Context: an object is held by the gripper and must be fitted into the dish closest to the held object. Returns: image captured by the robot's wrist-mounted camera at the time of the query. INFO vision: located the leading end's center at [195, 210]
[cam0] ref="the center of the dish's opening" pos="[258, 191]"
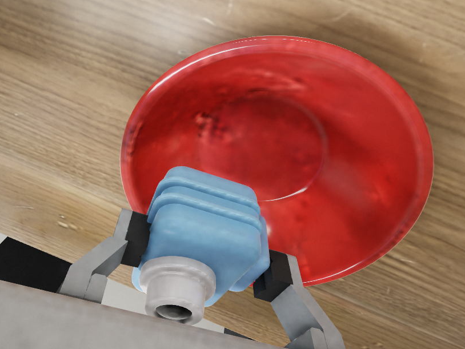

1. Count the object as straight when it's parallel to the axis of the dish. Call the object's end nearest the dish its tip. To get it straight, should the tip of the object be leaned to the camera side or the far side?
Lean it 12° to the far side.

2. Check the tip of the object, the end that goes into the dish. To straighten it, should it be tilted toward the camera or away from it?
Away from it

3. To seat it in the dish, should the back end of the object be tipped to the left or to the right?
left

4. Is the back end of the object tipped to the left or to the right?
right

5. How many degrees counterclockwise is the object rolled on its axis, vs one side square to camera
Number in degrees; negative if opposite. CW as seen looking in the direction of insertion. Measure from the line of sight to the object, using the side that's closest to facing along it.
-17

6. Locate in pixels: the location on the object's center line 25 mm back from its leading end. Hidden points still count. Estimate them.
[191, 253]

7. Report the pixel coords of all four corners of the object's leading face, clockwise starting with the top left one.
[173, 160], [258, 186], [211, 247], [144, 229]

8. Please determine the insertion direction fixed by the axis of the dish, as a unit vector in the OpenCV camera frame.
[0.21, -0.49, 0.84]

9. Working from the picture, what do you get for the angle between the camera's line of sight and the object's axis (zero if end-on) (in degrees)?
52°

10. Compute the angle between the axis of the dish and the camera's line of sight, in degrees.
36°

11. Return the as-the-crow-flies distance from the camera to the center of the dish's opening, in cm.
18.2 cm

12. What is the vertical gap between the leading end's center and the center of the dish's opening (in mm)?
24 mm

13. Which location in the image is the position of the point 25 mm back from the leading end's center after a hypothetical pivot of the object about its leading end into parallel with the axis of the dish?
[186, 245]

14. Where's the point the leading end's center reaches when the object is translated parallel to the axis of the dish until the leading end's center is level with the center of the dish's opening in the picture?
[202, 184]

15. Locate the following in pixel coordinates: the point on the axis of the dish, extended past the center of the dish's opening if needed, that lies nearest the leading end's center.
[258, 219]
